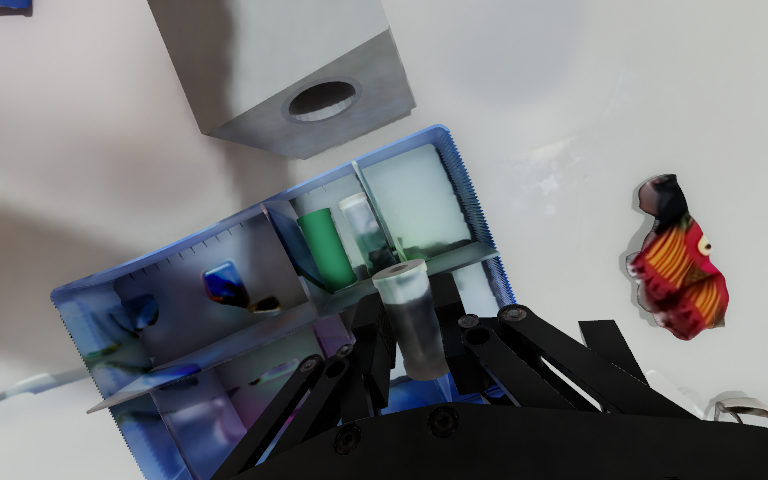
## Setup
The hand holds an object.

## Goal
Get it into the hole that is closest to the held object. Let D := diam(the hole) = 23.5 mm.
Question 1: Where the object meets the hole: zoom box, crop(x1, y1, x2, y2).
crop(170, 10, 600, 440)
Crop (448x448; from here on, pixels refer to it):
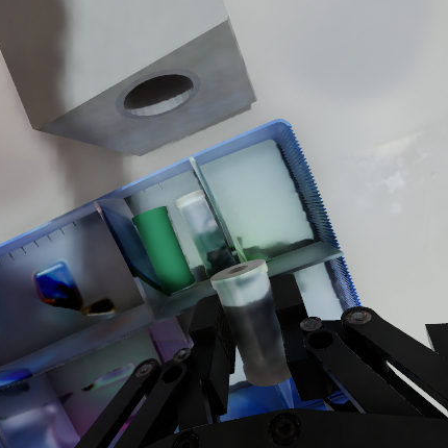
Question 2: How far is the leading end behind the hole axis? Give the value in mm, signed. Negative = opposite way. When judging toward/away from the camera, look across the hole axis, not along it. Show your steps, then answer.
Leading end at (237, 269), hole at (159, 97)
Gap along the axis ≈ 61.5 mm
Pushed straight in, it lands at (169, 87)
Its miss has a component of 5.7 px toward the viewer
Scale that way ≈ 1.55 px/mm
Offset = 5.7 / 1.55 = 3.7 mm
So: -3.7
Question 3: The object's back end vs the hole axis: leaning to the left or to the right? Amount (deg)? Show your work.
Leading end at (237, 269)
30 mm back along its center line: (267, 352)
If it were straight, that would be at (268, 352)
The difference has a component of 1.0 px to the left
At about 2.98 px/mm, that's 1.0 / 2.98 = 0.3 mm
Its back end leans asin(0.3 / 30) = 1° that way, so its leading end points to the right
So: 1° left
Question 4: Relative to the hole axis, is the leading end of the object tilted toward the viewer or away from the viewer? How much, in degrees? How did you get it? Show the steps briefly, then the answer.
Leading end at (237, 269)
30 mm back along its center line: (267, 352)
If it were straight, that would be at (268, 352)
The difference has a component of 0.1 px away from the viewer
At about 1.5 px/mm, that's 0.1 / 1.5 = 0.1 mm
Its back end leans asin(0.1 / 30) = 0° that way
So: 0°
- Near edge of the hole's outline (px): (151, 78)
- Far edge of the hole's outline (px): (165, 111)
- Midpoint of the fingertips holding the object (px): (252, 310)
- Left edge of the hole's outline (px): (125, 109)
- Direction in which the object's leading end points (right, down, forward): [-0.34, -0.94, -0.07]
